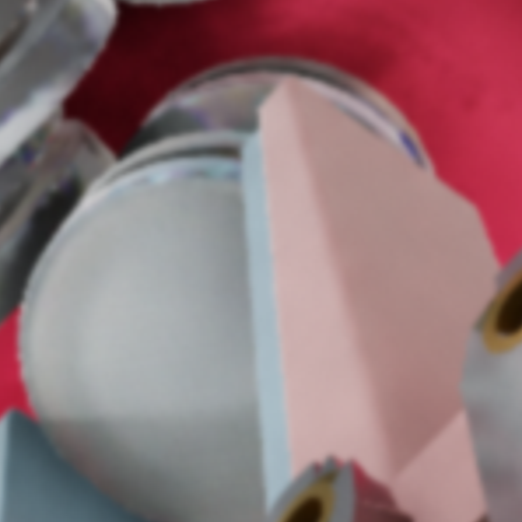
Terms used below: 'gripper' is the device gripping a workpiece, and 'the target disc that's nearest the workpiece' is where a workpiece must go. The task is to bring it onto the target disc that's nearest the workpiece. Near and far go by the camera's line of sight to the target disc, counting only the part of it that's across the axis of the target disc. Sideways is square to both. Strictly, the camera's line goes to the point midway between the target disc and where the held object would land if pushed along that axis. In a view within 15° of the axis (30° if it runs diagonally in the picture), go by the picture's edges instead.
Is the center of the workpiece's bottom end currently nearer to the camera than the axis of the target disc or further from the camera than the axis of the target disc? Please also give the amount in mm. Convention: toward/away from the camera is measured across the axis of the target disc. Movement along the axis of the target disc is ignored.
0 mm

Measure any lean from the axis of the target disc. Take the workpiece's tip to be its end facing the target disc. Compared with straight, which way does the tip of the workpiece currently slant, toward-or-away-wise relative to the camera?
Toward the camera

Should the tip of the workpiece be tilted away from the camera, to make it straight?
Yes

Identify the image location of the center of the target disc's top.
[260, 250]

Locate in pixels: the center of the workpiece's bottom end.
[231, 306]

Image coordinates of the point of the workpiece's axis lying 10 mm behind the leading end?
[213, 347]

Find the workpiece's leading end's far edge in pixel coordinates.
[157, 454]

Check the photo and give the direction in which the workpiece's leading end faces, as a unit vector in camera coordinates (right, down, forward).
[0.18, -0.35, 0.92]

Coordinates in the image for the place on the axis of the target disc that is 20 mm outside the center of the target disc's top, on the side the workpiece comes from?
[228, 313]

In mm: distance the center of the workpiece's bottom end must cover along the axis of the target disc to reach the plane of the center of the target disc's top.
18 mm

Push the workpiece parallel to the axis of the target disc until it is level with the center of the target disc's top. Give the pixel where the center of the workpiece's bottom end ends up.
[261, 248]

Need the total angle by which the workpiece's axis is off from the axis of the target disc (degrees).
3°
